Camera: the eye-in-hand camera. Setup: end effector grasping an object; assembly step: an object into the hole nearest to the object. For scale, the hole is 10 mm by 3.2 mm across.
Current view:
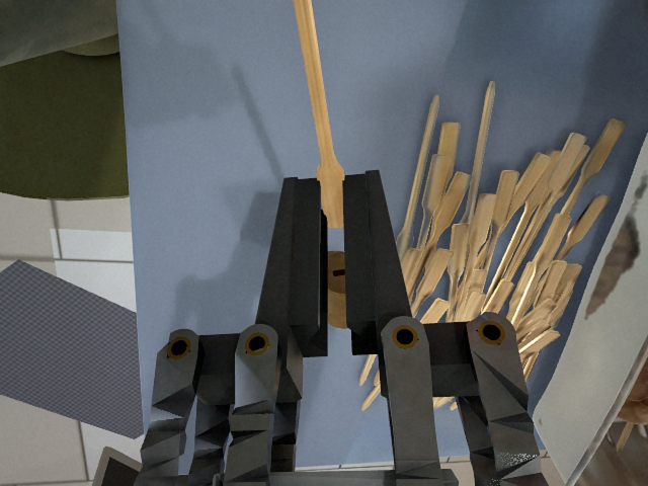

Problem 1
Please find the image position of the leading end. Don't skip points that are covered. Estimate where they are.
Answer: (338, 225)

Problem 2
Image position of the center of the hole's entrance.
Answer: (344, 271)

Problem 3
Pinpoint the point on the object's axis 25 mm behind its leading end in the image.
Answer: (331, 178)

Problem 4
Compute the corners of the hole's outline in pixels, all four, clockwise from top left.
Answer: (332, 270), (355, 267), (356, 273), (333, 276)

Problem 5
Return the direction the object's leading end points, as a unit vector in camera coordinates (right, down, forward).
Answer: [0.13, 0.59, 0.80]

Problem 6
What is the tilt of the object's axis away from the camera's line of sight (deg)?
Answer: 39

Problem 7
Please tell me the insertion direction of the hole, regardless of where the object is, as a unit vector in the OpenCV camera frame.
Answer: [0.02, 0.65, 0.76]

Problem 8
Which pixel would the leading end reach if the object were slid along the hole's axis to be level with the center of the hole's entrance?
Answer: (338, 272)

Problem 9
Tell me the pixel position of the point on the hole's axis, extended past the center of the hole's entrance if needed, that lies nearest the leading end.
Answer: (345, 225)

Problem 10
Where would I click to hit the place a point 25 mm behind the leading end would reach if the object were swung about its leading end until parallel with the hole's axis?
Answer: (338, 174)

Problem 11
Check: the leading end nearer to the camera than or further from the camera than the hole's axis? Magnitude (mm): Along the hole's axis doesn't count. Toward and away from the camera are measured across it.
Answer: 0.3 mm nearer

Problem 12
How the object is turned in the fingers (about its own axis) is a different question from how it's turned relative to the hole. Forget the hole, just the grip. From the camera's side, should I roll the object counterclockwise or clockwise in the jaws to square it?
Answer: counterclockwise

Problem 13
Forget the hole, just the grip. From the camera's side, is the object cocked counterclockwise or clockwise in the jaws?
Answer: clockwise

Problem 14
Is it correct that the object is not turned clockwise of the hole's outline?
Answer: No

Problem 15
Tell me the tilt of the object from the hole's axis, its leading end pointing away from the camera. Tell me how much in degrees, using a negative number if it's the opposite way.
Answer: 4

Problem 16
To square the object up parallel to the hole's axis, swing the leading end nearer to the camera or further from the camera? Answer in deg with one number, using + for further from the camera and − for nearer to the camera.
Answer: -4

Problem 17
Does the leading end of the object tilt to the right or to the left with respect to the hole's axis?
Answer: right

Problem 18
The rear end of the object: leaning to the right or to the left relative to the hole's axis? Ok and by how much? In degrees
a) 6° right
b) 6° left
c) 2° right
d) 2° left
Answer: b

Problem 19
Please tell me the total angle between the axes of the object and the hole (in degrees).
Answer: 7
